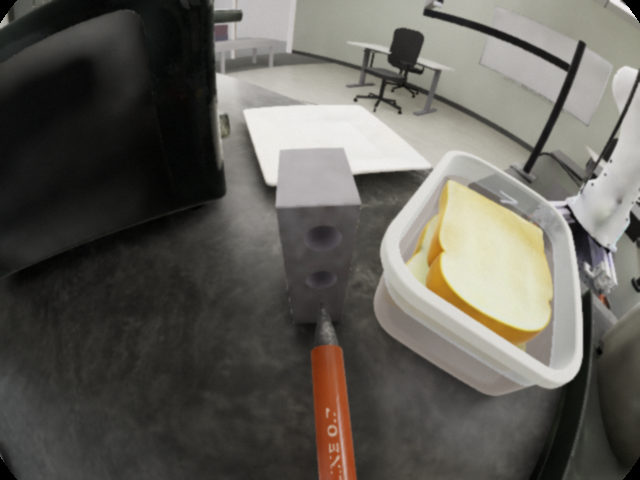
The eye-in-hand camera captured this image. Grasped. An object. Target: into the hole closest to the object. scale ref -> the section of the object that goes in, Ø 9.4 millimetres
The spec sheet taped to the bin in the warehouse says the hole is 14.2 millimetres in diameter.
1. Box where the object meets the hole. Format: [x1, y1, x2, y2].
[250, 220, 380, 350]
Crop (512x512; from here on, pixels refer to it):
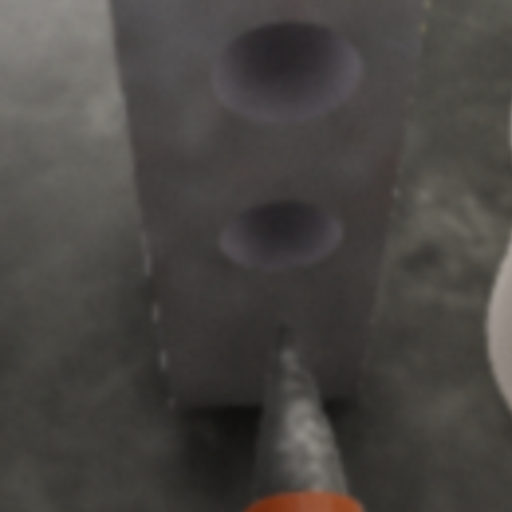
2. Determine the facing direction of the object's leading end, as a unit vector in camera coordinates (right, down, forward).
[-0.07, -0.70, 0.71]
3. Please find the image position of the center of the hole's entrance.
[281, 238]
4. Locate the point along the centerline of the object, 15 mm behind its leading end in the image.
[295, 448]
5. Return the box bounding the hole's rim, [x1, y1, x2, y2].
[220, 202, 343, 270]
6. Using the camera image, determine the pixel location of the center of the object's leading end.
[285, 325]
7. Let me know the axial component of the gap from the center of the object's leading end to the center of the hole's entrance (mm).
11.5 mm
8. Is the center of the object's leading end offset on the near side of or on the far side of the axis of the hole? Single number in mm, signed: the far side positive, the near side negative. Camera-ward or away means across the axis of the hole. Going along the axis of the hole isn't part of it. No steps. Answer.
+0.1
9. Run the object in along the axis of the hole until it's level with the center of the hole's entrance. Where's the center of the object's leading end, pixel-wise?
[276, 239]
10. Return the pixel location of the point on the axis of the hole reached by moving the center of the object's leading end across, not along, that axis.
[290, 324]
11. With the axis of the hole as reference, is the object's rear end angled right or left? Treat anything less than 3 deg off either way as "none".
none
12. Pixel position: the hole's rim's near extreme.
[278, 202]
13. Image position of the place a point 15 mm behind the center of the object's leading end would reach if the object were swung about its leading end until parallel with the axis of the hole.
[298, 451]
